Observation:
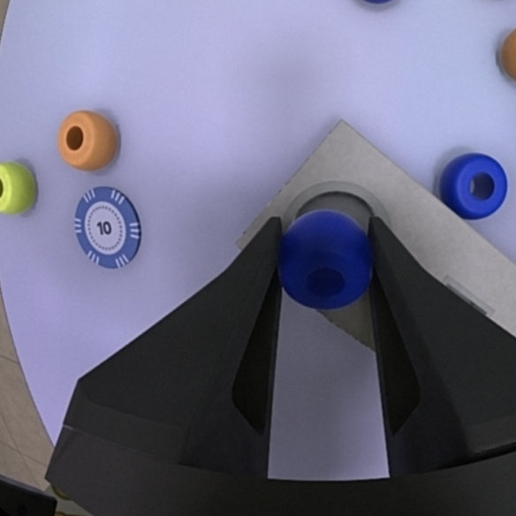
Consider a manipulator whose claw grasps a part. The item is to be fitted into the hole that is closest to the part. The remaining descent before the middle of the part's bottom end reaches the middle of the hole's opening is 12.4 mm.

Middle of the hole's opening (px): [336, 237]
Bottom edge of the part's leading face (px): [325, 269]
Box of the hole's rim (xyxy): [289, 191, 382, 281]
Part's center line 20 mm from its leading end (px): [325, 280]
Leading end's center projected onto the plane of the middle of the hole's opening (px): [325, 234]
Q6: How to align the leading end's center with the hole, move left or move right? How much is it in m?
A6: Right, 0.0039 m
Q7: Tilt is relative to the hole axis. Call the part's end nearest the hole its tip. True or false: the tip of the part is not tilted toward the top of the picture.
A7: False
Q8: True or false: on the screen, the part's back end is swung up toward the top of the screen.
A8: False
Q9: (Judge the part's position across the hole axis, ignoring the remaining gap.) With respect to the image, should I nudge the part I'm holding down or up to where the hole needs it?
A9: down
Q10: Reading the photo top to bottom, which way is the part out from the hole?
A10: Toward the top
